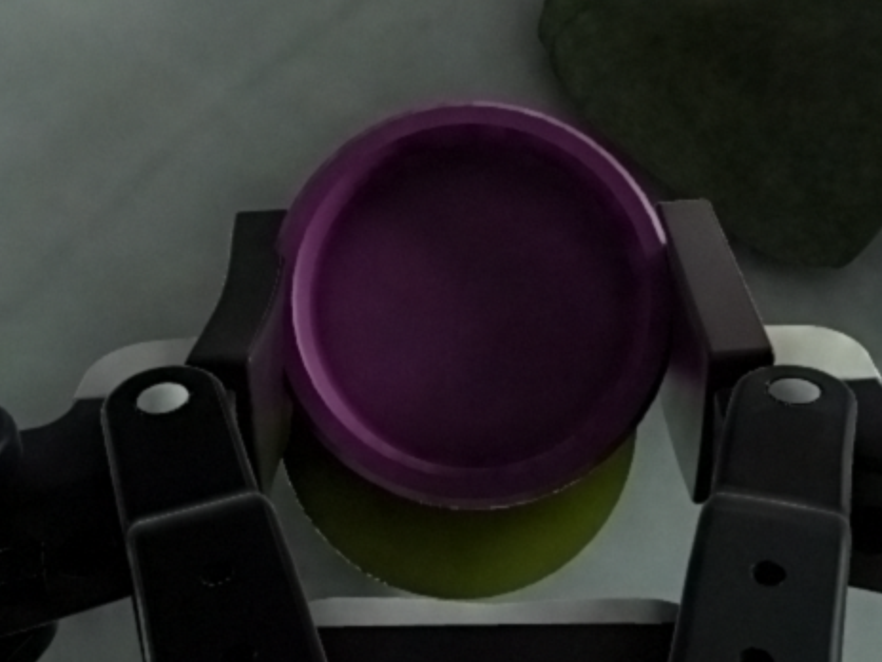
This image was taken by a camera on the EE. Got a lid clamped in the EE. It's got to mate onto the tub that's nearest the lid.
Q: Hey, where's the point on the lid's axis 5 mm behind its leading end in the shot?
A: (473,296)
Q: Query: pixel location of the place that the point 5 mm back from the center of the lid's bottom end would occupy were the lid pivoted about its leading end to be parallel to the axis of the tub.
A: (480,296)
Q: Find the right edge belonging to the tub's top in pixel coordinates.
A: (639,411)
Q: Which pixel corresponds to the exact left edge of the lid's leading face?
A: (272,303)
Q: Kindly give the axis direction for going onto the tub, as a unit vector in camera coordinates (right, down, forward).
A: [-0.19, 0.26, 0.95]
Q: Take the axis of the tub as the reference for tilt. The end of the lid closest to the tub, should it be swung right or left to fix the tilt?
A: It should be swung left.
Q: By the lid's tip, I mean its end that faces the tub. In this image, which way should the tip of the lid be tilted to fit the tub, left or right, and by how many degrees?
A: Left, 10 degrees
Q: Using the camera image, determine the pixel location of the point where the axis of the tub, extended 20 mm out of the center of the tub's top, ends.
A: (491,386)
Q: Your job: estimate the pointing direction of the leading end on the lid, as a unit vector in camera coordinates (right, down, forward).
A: [-0.02, 0.25, 0.97]
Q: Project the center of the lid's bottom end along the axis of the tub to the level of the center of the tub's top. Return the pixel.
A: (465,312)
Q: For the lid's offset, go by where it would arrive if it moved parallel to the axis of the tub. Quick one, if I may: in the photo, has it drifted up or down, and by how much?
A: Up, 12.3 mm
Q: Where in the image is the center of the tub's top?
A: (460,407)
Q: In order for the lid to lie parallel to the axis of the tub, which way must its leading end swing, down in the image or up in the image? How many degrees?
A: 0°
